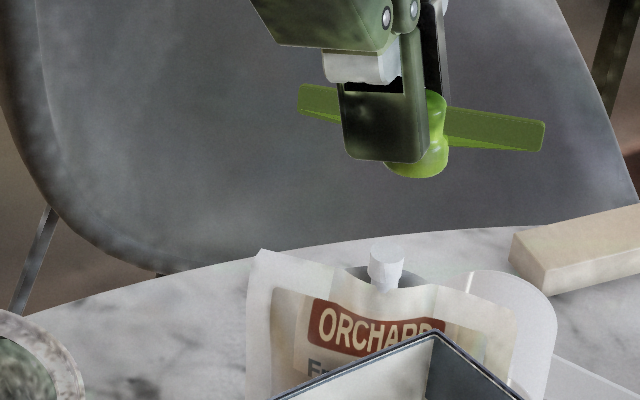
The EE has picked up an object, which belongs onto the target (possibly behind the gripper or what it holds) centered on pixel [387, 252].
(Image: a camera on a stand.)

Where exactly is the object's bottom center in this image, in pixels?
(412, 164)
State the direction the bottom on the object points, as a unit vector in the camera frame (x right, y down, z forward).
[-0.09, 0.81, 0.57]
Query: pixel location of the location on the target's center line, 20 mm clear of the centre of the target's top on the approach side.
(396, 197)
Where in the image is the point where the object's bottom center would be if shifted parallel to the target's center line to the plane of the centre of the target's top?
(397, 259)
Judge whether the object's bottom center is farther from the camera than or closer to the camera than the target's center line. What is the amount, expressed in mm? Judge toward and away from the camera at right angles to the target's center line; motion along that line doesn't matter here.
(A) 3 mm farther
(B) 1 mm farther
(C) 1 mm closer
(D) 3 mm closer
D
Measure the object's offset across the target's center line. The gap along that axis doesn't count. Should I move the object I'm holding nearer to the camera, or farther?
I should move it farther.
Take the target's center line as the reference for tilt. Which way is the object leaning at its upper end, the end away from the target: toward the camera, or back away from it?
Back away from it
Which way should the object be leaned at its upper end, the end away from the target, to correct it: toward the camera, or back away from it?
Toward the camera
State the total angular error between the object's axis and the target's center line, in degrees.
3°
